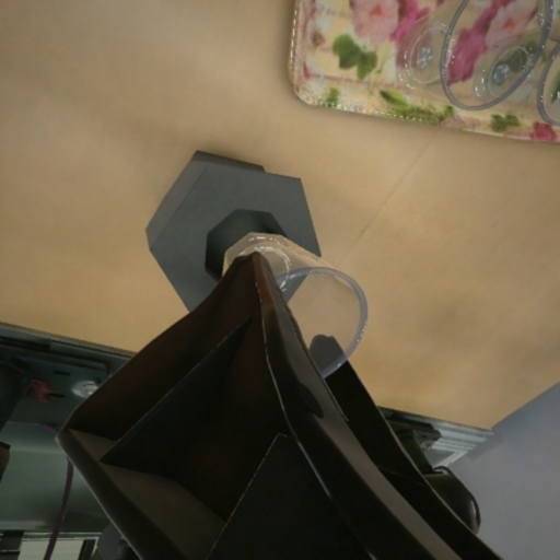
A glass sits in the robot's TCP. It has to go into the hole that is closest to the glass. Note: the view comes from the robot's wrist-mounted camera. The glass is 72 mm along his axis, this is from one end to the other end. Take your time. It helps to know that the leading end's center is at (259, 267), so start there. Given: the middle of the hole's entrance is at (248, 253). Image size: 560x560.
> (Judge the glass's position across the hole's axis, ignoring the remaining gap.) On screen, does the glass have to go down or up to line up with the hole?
Up
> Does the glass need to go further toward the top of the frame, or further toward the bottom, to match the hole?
Further toward the top
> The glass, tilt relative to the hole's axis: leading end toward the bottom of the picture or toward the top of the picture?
up
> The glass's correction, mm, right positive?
-4.0 mm
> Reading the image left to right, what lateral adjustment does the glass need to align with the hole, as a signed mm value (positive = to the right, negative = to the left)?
-4.0 mm
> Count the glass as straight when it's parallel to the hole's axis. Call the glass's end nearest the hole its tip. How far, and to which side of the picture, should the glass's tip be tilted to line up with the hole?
7° to the left
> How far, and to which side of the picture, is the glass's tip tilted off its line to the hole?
7° to the right
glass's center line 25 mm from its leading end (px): (270, 285)
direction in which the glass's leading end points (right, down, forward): [-0.33, -0.45, 0.83]
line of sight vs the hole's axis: 26 deg
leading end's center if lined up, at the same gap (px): (252, 256)
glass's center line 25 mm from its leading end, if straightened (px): (275, 281)
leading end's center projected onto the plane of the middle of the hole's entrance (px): (254, 263)
